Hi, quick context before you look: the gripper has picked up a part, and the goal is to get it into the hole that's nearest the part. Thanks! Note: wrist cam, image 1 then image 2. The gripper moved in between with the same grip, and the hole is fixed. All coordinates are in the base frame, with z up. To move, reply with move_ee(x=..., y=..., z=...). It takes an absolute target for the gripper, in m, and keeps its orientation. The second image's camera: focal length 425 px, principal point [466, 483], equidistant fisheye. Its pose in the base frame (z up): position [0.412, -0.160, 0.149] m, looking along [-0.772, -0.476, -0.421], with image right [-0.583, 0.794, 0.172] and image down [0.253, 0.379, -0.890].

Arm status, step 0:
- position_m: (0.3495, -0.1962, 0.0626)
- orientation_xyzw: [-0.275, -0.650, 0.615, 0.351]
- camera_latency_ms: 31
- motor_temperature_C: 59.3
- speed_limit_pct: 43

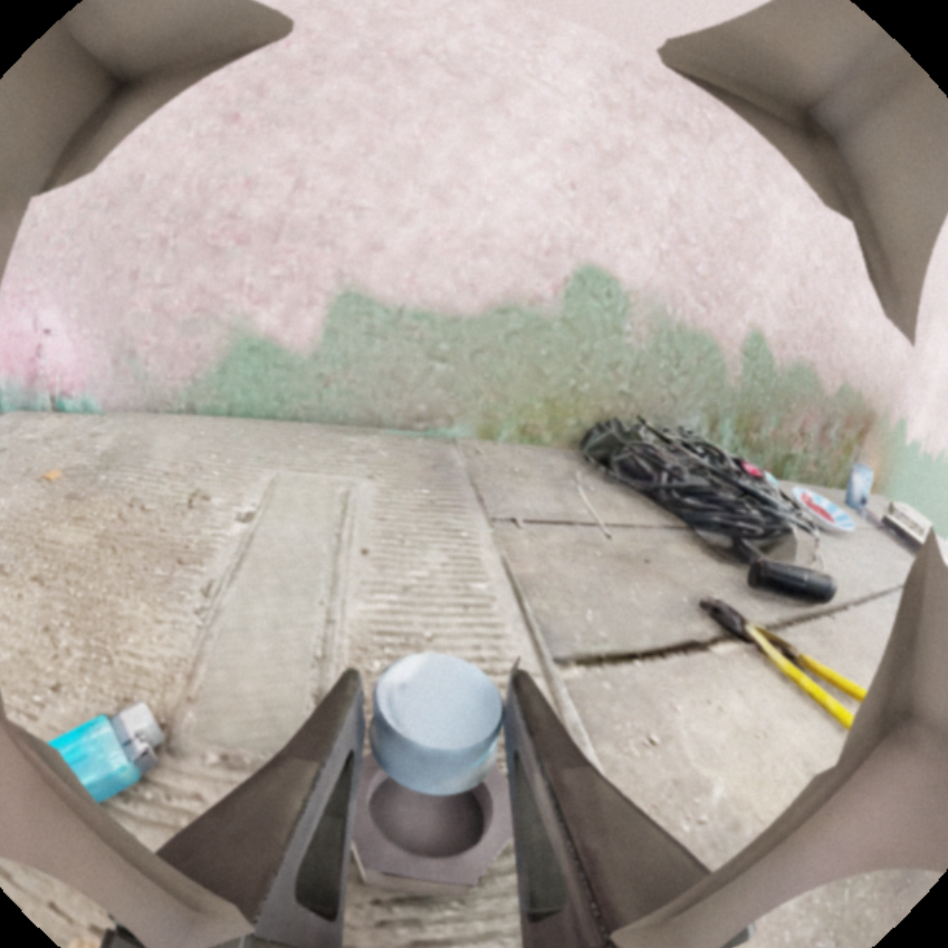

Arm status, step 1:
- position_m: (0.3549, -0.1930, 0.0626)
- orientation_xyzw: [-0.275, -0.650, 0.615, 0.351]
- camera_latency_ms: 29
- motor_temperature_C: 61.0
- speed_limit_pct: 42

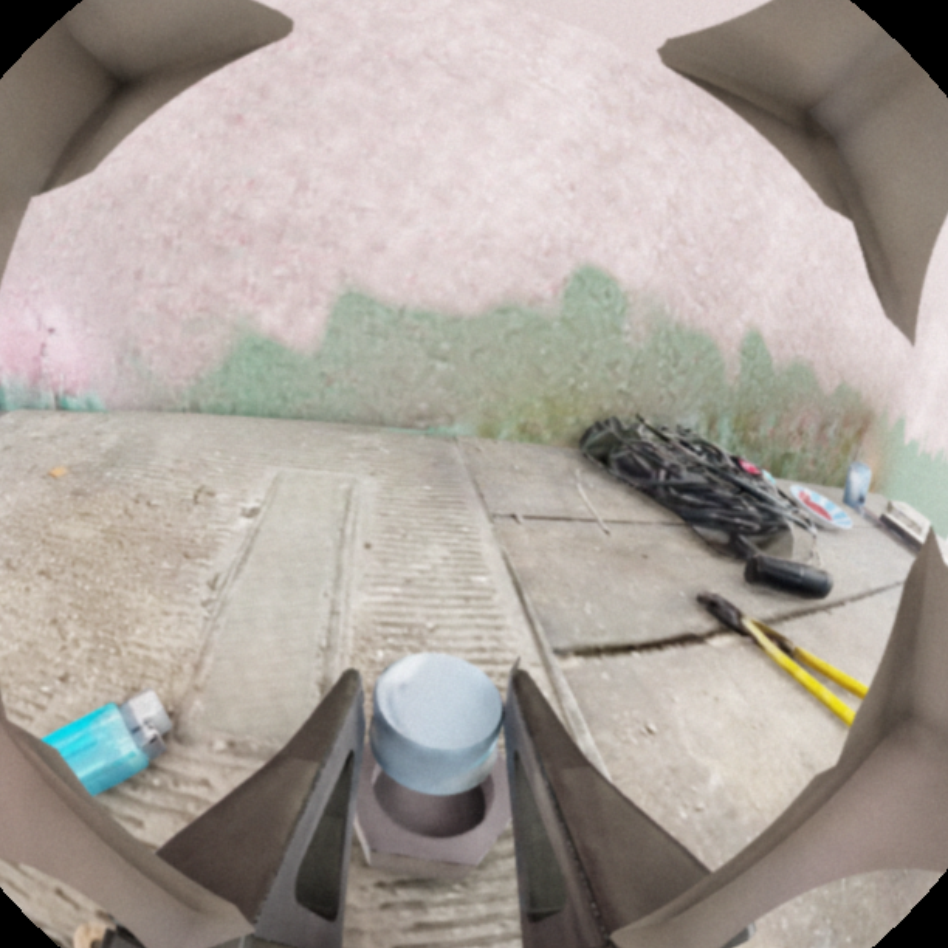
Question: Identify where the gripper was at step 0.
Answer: (0.3495, -0.1962, 0.0626)
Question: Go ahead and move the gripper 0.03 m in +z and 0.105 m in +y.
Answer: move_ee(x=0.3549, y=-0.0880, z=0.0926)
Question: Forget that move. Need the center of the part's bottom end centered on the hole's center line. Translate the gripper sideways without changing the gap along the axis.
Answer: move_ee(x=0.3572, y=-0.1880, z=0.0626)
